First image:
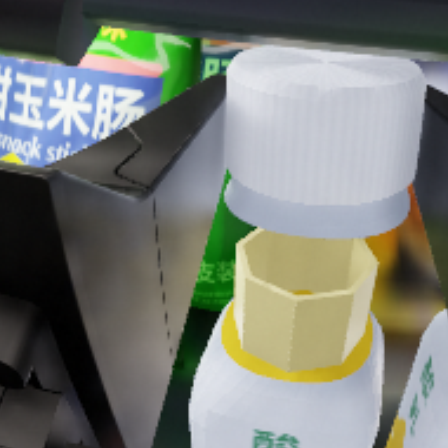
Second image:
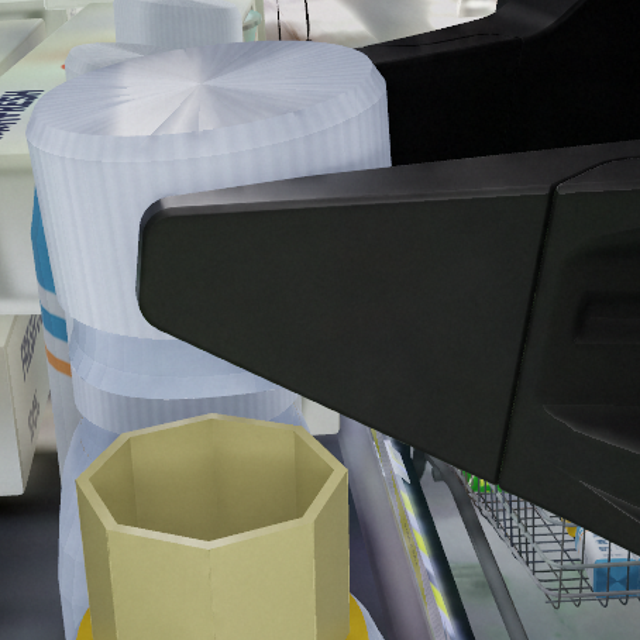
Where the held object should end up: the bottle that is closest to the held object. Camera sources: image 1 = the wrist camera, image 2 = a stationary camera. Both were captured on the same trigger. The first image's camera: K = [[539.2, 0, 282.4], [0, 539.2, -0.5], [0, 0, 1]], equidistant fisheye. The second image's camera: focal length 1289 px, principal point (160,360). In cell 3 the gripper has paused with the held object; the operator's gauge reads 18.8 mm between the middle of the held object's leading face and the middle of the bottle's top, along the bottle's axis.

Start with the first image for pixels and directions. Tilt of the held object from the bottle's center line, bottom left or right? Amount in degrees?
1.4 deg right

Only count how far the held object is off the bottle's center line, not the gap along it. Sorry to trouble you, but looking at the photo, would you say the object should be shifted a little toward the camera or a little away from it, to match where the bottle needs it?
away

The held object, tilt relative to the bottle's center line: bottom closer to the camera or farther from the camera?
Closer

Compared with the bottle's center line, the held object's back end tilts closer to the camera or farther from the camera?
Farther

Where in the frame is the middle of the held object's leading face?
(318,191)

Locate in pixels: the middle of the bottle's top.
(306,254)

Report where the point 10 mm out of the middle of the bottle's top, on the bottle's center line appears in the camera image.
(310,217)

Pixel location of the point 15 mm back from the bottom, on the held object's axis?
(323,120)

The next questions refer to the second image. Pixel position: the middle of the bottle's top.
(210,474)

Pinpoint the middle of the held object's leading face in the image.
(231,319)

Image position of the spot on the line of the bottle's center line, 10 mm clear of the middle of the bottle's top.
(205,397)

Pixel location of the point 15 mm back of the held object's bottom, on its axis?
(214,189)

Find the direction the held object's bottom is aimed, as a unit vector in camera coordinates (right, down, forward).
[0.14, 0.89, 0.43]

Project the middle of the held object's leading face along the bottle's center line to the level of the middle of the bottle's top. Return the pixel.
(238,468)

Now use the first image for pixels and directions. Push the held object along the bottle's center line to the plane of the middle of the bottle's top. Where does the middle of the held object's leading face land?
(310,264)
